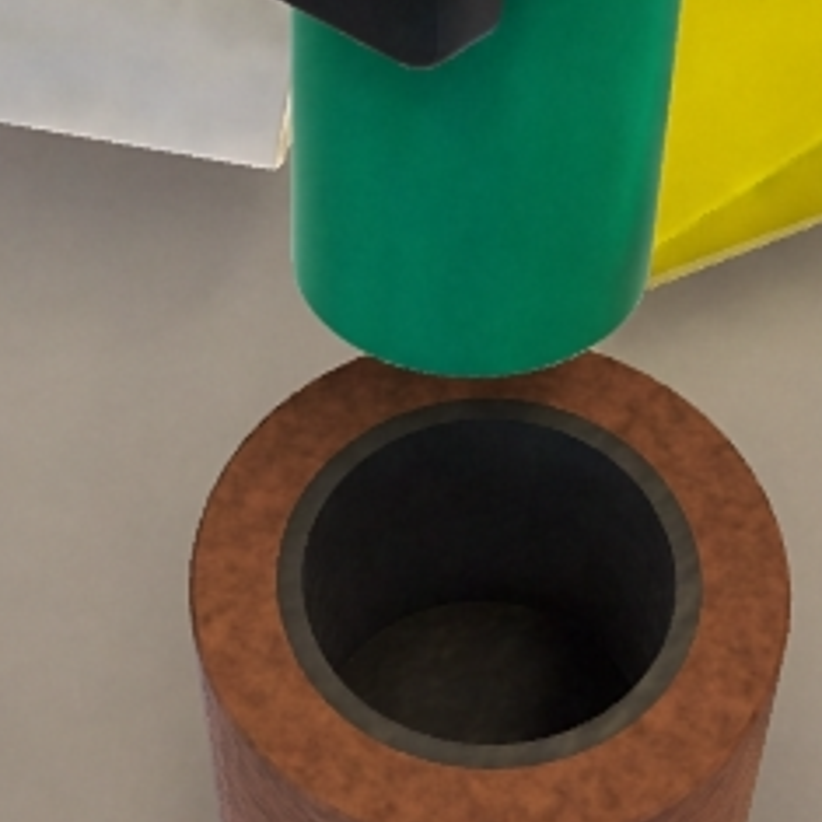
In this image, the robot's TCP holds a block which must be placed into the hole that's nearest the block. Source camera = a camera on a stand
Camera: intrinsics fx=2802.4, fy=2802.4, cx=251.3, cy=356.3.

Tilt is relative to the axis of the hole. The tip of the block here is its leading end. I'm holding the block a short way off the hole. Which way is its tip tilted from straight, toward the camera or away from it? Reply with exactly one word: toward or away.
toward
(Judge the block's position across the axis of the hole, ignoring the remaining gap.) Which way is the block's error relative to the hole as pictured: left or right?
Left
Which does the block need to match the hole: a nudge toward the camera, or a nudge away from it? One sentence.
It needs a nudge toward the camera.
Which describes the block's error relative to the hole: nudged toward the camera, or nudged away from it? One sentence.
It's nudged away from the camera.
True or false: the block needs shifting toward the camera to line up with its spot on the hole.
True
